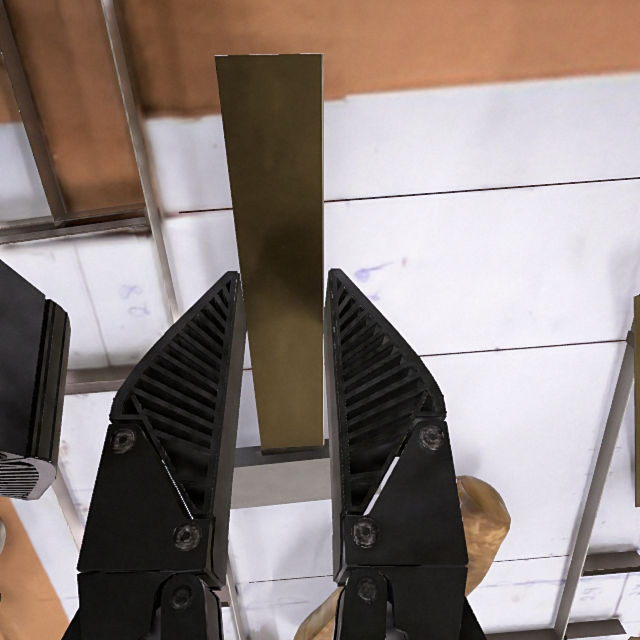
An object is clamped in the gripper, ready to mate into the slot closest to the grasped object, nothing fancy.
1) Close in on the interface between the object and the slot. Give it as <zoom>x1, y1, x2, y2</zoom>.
<zoom>220, 260, 470, 510</zoom>
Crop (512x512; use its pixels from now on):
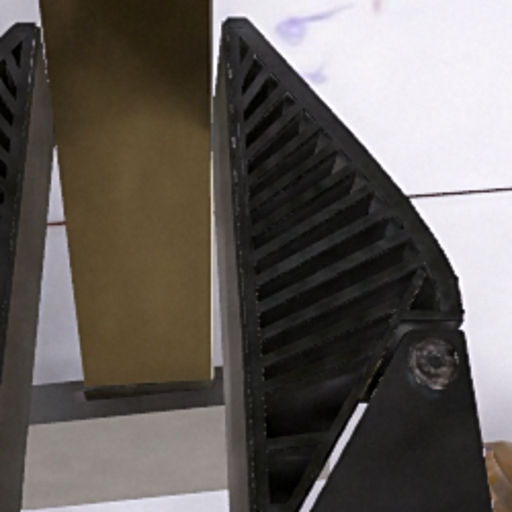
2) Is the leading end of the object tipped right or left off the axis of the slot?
left
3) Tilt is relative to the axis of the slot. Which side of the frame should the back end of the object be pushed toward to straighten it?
Left
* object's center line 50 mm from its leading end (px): [136, 173]
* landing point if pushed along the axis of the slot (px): [150, 387]
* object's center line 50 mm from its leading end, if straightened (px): [113, 234]
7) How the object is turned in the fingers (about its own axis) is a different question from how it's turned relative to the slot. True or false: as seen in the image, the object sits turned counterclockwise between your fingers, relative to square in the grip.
True
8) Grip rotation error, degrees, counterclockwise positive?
+2°
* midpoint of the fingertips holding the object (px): [131, 82]
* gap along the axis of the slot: 2.6 mm
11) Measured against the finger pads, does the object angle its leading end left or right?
right
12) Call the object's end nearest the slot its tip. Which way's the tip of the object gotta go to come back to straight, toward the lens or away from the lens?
Away
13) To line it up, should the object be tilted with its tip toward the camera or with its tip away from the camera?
Tilt it 13° with its tip away from the camera.
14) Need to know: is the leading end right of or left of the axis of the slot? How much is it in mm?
right, 0.3 mm
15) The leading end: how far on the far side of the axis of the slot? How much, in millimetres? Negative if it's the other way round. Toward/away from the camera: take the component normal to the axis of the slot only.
0.3
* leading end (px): [149, 381]
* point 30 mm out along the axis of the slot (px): [130, 311]
